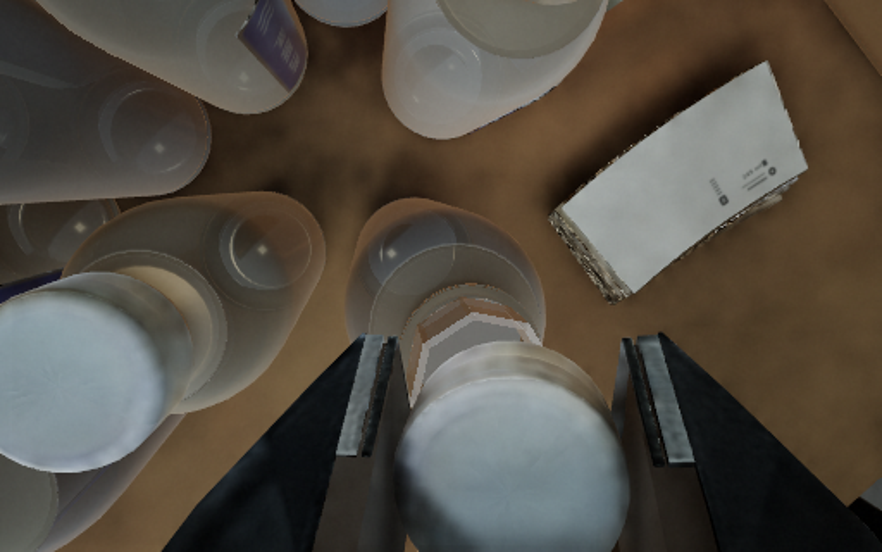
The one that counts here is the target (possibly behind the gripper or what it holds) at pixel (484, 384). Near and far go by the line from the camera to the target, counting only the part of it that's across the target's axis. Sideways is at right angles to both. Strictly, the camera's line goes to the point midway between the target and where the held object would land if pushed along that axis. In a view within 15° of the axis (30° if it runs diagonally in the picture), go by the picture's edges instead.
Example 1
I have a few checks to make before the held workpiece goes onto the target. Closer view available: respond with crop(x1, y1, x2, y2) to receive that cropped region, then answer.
crop(310, 152, 710, 552)
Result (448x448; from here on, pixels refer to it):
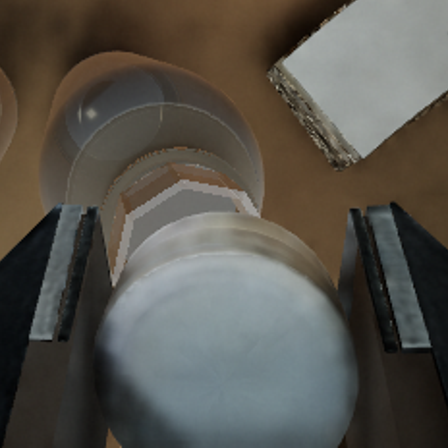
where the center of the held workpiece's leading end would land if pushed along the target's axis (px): (205, 286)
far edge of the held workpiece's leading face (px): (274, 418)
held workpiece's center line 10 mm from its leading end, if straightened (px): (242, 353)
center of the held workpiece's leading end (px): (224, 320)

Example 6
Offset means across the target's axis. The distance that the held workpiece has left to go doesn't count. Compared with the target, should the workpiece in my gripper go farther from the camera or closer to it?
It should go closer to the camera.
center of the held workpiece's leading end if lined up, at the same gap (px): (212, 291)
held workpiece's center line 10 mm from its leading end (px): (223, 352)
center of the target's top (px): (195, 260)
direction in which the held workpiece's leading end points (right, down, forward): [0.13, -0.14, 0.98]
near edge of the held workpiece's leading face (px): (172, 220)

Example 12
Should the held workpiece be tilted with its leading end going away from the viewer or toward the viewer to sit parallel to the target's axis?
toward

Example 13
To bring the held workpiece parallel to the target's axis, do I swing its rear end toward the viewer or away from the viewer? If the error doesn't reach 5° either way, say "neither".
away

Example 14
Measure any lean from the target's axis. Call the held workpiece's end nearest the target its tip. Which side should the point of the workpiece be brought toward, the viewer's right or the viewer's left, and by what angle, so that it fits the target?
The viewer's left, 12°

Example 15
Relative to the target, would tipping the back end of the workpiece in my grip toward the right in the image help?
Yes
